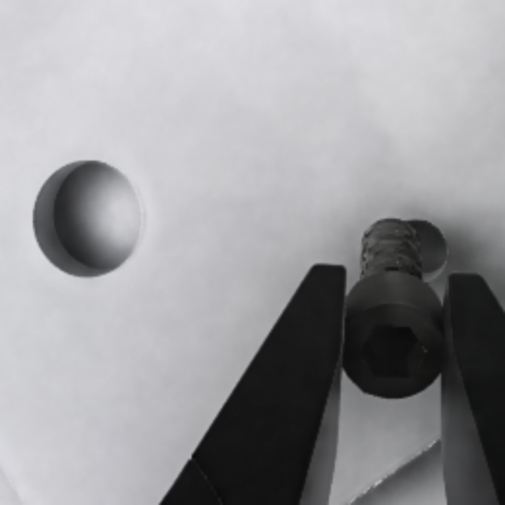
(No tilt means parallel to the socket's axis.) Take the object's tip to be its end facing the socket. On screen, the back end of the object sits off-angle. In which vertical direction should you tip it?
Up
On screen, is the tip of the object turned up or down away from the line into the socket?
up
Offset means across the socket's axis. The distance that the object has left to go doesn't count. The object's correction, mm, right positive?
3.2 mm
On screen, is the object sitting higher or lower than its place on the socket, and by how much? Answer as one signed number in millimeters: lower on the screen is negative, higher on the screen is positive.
+1.6 mm
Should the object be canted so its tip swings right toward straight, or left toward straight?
Right
